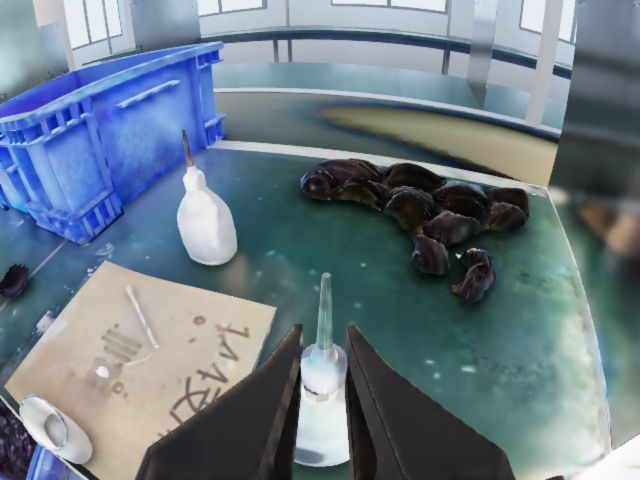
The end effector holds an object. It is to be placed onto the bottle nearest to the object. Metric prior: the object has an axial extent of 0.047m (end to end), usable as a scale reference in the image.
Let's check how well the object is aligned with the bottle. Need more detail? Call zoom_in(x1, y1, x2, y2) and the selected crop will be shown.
zoom_in(240, 320, 370, 450)
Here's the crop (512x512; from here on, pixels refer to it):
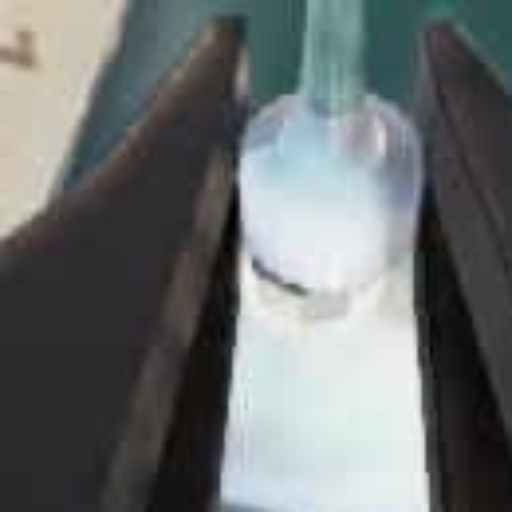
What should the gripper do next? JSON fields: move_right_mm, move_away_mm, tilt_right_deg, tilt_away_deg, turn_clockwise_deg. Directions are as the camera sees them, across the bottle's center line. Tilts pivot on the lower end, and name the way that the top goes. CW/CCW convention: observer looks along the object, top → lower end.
{"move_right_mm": -1.9, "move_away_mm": -0.3, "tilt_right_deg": -1, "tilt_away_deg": -6, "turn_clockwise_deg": 0}
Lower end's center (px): [329, 217]
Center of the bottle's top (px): [309, 236]
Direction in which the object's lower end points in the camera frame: [-0.01, 0.83, 0.55]
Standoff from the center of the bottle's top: 3.1 mm
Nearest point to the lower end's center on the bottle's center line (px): [308, 221]
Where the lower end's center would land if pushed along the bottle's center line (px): [329, 232]
